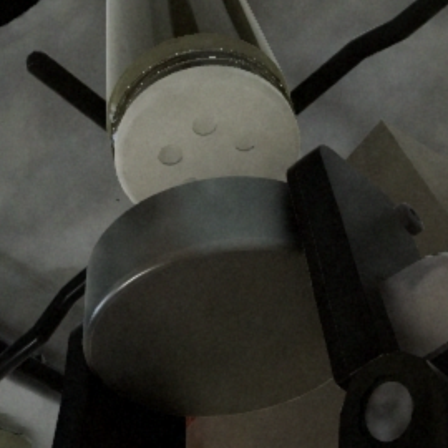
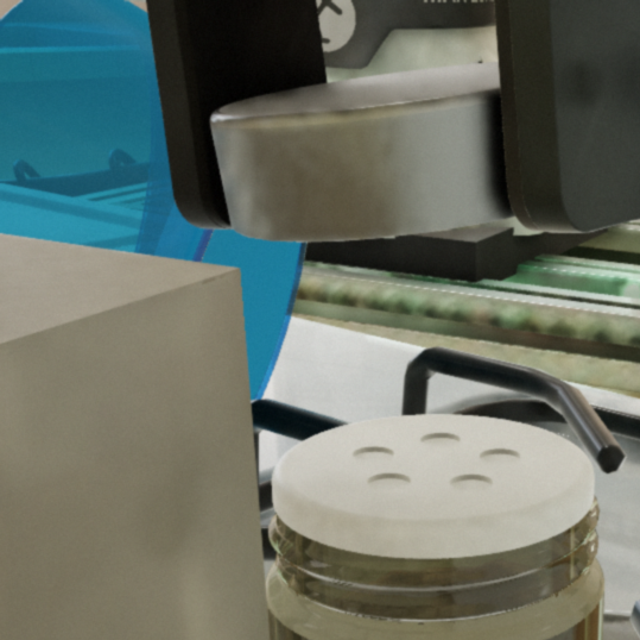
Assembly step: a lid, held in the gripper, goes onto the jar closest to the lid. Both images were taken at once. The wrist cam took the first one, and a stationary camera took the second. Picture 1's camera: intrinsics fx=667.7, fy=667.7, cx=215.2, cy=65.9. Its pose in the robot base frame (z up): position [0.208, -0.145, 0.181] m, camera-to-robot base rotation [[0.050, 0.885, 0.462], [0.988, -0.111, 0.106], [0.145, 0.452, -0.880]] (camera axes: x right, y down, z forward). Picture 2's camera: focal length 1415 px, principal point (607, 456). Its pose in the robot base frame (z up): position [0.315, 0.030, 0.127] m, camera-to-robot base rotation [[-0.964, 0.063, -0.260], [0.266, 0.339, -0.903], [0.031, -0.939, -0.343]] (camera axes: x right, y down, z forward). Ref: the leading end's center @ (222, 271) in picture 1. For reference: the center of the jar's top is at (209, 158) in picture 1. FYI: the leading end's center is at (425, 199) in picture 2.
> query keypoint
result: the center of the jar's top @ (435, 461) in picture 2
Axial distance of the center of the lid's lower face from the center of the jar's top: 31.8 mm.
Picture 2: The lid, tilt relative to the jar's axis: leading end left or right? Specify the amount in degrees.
8° right

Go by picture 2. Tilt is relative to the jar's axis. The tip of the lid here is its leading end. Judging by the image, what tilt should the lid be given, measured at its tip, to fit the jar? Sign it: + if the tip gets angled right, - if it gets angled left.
-8°

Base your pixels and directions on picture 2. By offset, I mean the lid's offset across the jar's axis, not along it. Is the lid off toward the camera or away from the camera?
away from the camera

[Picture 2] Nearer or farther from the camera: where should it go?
nearer

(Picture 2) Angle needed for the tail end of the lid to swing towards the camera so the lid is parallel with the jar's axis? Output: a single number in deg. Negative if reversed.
+1
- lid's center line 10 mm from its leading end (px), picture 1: (229, 324)
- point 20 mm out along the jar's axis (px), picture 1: (224, 220)
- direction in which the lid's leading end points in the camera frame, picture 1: [-0.11, -0.57, 0.81]
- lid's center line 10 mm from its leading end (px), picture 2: (411, 112)
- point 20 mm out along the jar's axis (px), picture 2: (433, 302)
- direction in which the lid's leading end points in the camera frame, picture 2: [0.11, 0.93, 0.34]
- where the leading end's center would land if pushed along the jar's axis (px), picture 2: (428, 455)
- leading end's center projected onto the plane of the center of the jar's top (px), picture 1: (198, 161)

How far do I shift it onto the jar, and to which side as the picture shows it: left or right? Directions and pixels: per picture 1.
2.4 mm to the right
